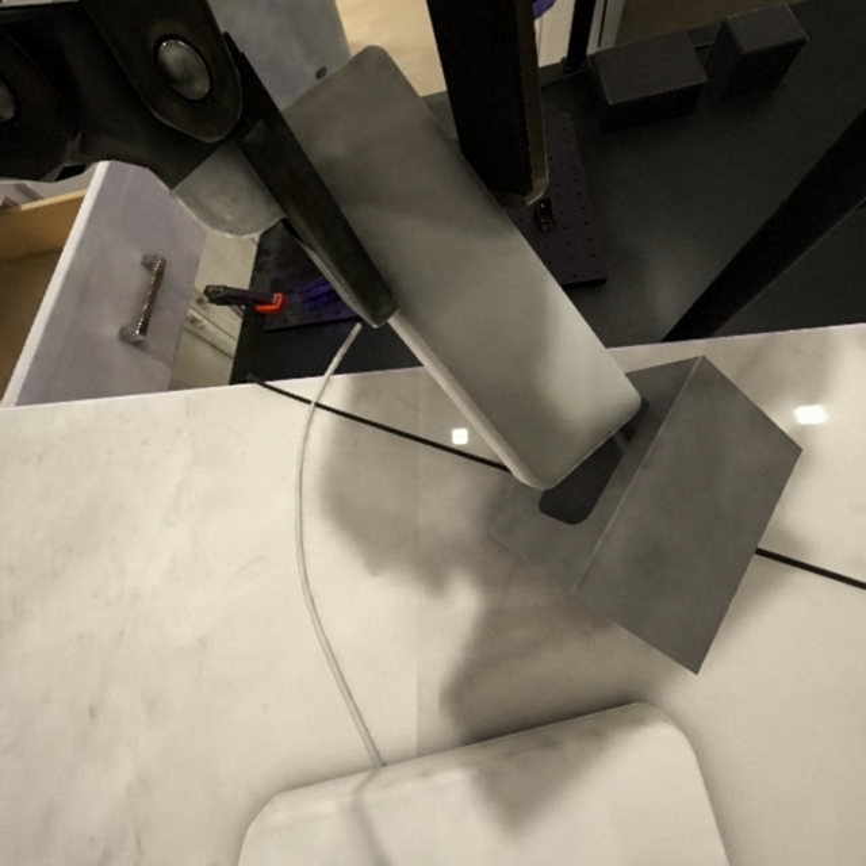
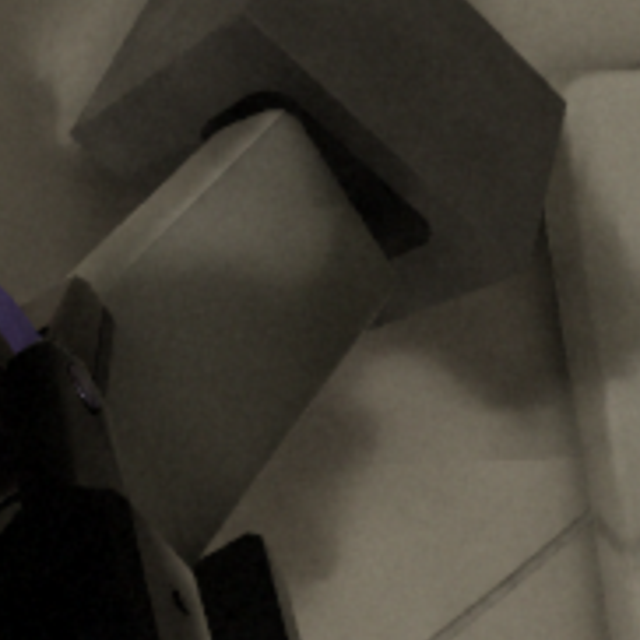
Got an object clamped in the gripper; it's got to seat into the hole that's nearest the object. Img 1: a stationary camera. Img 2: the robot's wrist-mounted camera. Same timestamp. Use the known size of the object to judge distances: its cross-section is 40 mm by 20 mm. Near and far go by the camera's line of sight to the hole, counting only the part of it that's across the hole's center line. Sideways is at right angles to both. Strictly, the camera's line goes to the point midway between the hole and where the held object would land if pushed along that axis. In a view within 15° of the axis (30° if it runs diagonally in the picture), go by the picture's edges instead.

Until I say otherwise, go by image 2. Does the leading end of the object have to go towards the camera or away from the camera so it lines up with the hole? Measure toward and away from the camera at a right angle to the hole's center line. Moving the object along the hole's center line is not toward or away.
away
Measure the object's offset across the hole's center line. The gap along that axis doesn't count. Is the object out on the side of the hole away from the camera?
No
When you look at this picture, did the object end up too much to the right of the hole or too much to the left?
right
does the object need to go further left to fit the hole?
yes
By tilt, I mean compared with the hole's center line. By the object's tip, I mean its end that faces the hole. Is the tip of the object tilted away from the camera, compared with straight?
Yes
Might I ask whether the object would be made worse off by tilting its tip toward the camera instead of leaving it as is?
No
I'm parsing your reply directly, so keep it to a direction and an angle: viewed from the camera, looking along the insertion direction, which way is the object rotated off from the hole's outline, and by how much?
clockwise 7°
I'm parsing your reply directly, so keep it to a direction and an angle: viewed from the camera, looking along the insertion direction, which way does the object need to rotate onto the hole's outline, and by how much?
counterclockwise 7°
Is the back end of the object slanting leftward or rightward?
It slants leftward.
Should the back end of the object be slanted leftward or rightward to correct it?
It should be slanted rightward.
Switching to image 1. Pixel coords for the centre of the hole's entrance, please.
(589, 457)
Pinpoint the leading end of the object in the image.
(581, 448)
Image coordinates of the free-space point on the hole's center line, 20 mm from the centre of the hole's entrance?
(541, 420)
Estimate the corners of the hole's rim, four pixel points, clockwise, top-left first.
(595, 403), (656, 395), (581, 530), (533, 509)
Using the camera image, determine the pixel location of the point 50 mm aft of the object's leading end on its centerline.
(477, 314)
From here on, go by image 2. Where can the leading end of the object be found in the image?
(314, 201)
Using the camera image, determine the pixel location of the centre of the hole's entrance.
(316, 184)
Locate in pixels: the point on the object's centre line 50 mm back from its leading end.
(154, 385)
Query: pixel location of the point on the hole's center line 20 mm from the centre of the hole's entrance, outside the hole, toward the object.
(283, 268)
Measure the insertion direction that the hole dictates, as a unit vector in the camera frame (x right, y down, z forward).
[0.30, -0.72, 0.62]
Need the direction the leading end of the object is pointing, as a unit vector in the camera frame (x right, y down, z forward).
[0.50, -0.55, 0.67]
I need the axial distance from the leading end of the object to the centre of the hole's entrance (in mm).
5 mm
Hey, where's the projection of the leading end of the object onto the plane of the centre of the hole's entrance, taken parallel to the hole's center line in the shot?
(323, 180)
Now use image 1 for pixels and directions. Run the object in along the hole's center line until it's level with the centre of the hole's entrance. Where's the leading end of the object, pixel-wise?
(594, 457)
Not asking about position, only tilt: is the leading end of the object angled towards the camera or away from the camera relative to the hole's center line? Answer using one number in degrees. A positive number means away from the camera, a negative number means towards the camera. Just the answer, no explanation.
-8
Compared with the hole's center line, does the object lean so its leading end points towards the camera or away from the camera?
towards
